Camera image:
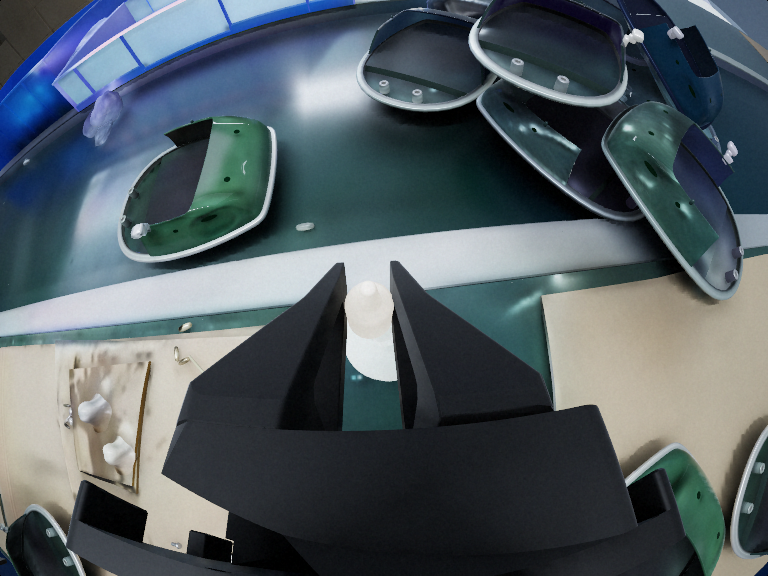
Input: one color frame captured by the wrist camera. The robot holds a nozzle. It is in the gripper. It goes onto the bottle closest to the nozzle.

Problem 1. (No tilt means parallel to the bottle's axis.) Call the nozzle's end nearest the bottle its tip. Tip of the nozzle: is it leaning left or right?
Left.

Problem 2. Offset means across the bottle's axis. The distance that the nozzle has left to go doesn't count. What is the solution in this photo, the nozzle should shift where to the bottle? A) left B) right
B

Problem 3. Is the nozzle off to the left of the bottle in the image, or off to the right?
It's off to the left.
